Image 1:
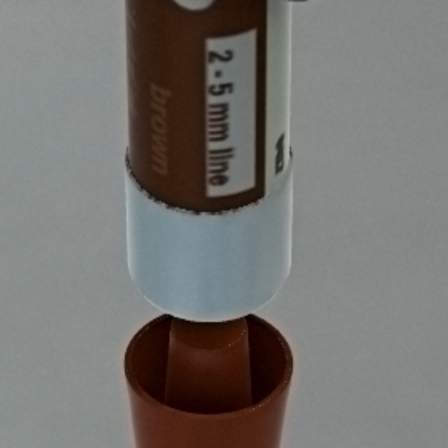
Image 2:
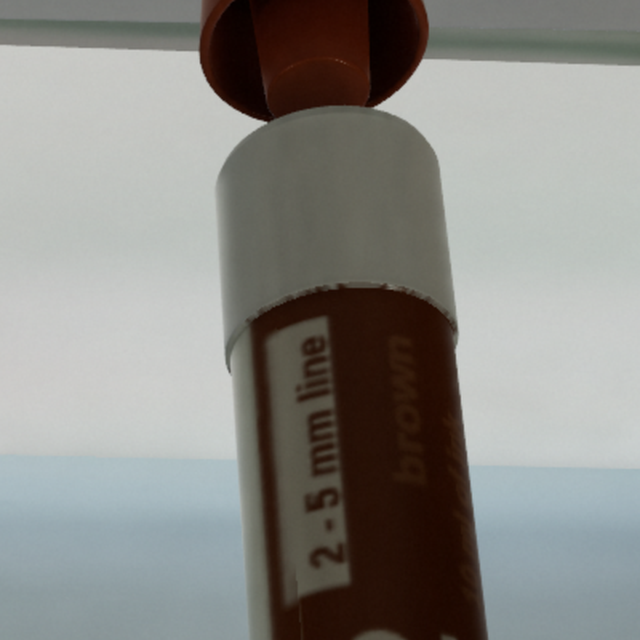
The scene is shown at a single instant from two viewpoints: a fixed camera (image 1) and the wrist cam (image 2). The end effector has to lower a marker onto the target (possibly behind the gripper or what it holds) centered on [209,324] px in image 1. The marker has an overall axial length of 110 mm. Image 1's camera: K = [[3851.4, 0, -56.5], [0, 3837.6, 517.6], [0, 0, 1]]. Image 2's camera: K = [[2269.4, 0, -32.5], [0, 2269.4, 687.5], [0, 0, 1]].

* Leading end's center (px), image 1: [209, 267]
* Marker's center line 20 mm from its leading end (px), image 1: [209, 133]
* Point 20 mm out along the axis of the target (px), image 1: [211, 185]
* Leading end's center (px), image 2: [325, 173]
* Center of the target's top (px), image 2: [318, 96]
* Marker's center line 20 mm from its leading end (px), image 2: [345, 387]
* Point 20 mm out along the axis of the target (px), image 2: [338, 290]
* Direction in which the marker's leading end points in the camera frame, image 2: [-0.01, -0.91, 0.42]
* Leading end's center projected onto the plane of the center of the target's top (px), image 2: [317, 96]
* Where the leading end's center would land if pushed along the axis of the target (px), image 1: [208, 323]

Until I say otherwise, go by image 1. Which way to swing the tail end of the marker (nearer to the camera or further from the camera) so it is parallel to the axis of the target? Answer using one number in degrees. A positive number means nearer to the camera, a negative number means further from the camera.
-4.0

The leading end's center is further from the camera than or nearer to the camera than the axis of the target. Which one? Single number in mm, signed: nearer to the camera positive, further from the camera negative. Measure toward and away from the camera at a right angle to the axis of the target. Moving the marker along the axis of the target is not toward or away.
-0.1

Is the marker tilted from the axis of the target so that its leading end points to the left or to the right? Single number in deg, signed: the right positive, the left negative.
0.5

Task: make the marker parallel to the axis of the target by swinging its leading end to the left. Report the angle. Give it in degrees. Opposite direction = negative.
0.5

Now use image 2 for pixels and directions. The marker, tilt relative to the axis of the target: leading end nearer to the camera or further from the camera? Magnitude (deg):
4.0° nearer

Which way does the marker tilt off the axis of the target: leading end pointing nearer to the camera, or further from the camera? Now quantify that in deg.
4.0° nearer
